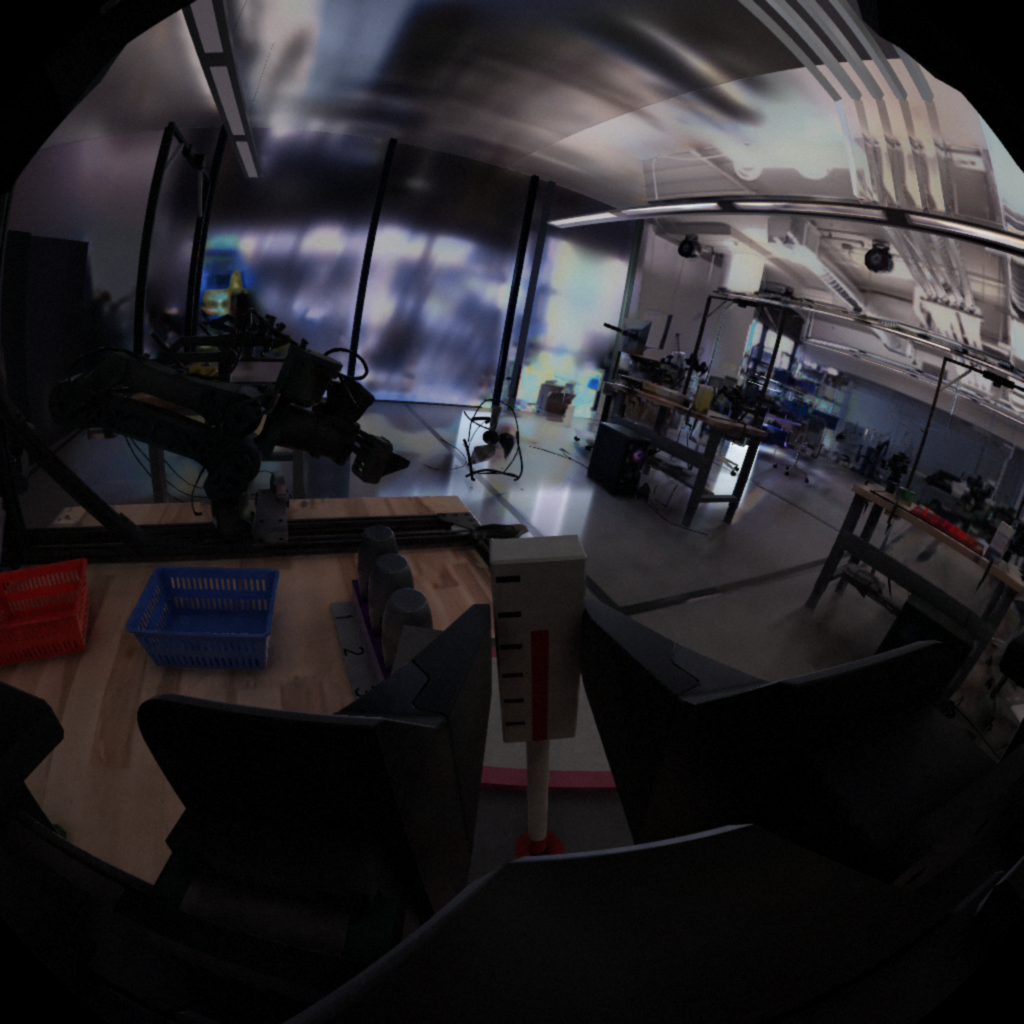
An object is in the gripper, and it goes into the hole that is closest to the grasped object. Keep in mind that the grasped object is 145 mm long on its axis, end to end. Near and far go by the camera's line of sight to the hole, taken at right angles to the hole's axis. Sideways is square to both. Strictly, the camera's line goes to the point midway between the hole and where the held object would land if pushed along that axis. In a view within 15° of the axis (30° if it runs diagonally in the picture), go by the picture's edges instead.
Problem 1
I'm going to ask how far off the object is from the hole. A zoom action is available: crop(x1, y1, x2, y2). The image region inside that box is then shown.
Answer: crop(490, 800, 590, 900)
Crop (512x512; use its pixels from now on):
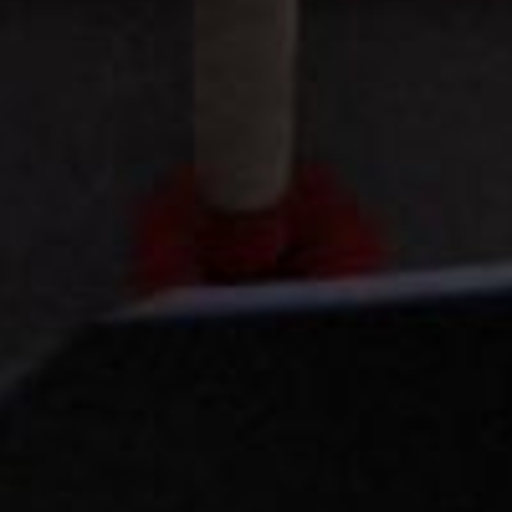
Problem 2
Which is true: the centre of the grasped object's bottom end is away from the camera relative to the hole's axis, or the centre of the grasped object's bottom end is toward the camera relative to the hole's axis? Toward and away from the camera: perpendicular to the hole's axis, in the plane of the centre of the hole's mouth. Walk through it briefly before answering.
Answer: Bottom at [242, 257], hole at [255, 253]
Gap along the axis ≈ 6.8 mm
Pushed straight in, it lands at [224, 285]
Its miss has a component of 43.0 px toward the camera
Scale that way ≈ 10.0 px/mm
Offset = 43.0 / 10.0 = 4.3 mm
Final answer: Toward
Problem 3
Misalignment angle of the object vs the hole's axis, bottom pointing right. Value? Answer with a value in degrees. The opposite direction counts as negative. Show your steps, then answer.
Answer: Bottom at [242, 257]
30 mm back along its center line: [243, 99]
If it were straight, that would be at [334, 109]
The difference has a component of 82.4 px left
At about 13.49 px/mm, that's 82.4 / 13.49 = 6.1 mm
Its top leans asin(6.1 / 30) = 12° that way, so its bottom points right
Final answer: 12
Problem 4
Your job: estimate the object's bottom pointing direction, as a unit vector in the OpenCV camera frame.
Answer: [0.04, 0.92, 0.38]
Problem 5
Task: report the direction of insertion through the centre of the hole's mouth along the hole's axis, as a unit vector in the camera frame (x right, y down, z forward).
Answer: [-0.18, 0.90, 0.40]
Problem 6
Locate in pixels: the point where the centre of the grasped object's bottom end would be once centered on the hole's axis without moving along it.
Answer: [273, 224]
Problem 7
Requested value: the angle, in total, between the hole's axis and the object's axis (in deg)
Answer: 13°
